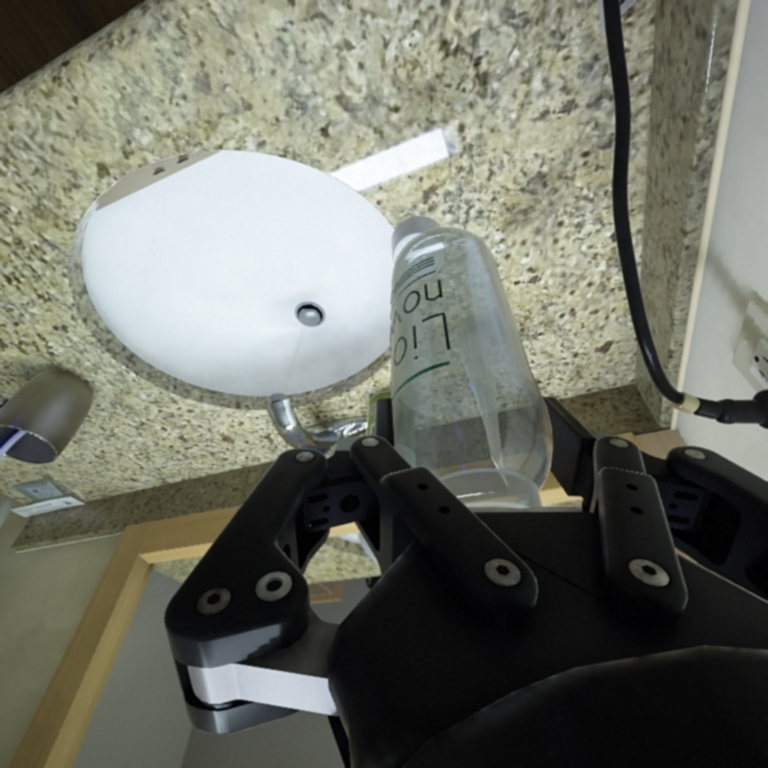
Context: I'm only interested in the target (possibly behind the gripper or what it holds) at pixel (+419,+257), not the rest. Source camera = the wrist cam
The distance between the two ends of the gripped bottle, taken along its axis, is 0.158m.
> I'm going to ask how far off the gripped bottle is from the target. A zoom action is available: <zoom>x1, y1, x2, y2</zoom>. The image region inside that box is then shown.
<zoom>280, 170, 590, 480</zoom>
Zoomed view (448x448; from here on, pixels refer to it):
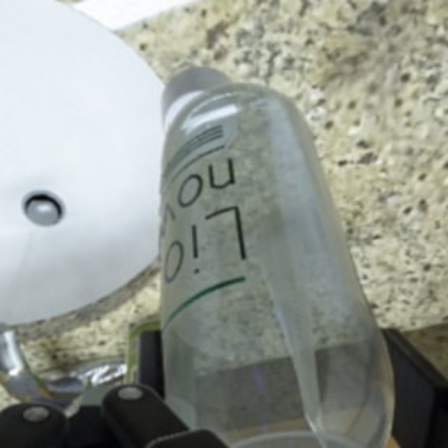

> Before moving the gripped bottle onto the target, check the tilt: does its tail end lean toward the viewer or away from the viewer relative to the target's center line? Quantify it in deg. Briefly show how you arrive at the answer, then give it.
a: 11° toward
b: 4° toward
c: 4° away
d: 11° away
If it were straight, the gripped bottle would be seen about 31° from end-on
It's seen about 35° from end-on
Its tail end leans 35 - 31 = 4° away from the viewer, so its leading end points toward the viewer
Answer: c

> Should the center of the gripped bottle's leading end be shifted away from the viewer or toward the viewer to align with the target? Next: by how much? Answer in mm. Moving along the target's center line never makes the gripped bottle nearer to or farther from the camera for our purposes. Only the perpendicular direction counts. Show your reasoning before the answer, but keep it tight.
Leading end at (234, 147), target at (201, 126)
Gap along the axis ≈ 37.5 mm
Pushed straight on, it lands at (228, 101)
Its miss has a component of 20.7 px toward the viewer
Scale that way ≈ 2.14 px/mm
Offset = 20.7 / 2.14 = 9.7 mm
Answer: Away, 9.7 mm

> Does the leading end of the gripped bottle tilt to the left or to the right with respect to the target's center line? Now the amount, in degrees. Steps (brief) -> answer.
Leading end at (234, 147)
50 mm back along its center line: (248, 236)
If it were straight, that would be at (245, 227)
The difference has a component of 2.1 px to the right
At about 3.12 px/mm, that's 2.1 / 3.12 = 0.7 mm
Its tail end leans asin(0.7 / 50) = 1° that way, so its leading end points to the left
Answer: Left, 1°

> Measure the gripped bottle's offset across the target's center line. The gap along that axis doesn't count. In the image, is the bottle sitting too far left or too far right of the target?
Right

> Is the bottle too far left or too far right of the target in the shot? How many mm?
Right, 12.7 mm
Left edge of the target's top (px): (163, 131)
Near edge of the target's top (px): (196, 90)
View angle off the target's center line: 28°
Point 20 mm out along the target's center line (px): (202, 150)
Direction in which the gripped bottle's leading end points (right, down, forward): [0.00, -0.76, 0.65]
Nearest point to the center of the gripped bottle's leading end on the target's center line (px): (204, 173)
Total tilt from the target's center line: 4°
